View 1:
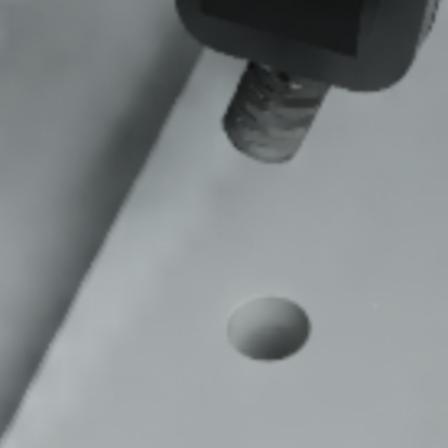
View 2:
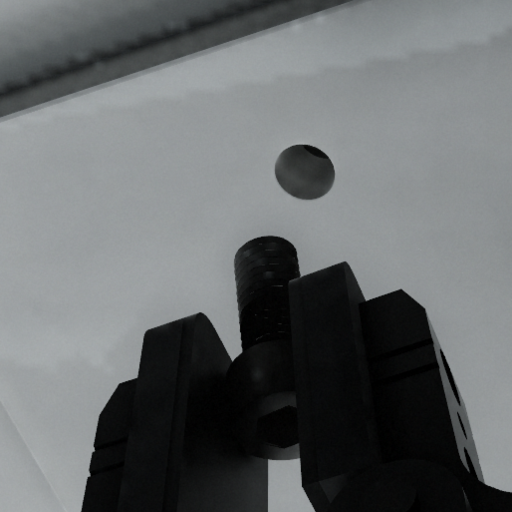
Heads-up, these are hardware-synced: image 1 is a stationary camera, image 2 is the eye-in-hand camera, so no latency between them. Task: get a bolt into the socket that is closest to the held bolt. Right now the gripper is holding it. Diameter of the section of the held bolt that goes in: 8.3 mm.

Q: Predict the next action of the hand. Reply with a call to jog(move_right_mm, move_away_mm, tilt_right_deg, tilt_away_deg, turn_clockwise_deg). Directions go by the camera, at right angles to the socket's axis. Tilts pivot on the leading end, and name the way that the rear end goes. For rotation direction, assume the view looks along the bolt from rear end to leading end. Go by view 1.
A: jog(0.5, -2.5, -22, -7, 0)
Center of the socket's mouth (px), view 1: (268, 327)
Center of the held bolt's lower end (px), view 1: (258, 136)
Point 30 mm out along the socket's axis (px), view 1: (263, 137)
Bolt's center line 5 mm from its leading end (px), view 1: (277, 98)
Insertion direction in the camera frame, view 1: [0.15, 0.58, 0.80]
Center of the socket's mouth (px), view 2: (304, 172)
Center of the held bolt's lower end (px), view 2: (265, 257)
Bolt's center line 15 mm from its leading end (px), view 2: (275, 342)
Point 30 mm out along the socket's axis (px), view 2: (248, 279)
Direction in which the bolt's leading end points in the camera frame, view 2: [-0.01, -0.72, 0.69]
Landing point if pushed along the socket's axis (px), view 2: (314, 161)
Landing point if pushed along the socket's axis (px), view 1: (263, 309)
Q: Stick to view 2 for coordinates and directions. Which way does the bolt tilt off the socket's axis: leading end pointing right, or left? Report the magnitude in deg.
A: 23° left
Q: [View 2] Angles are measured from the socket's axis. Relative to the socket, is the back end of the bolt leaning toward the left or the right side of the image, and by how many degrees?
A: Toward the right side, 23 degrees
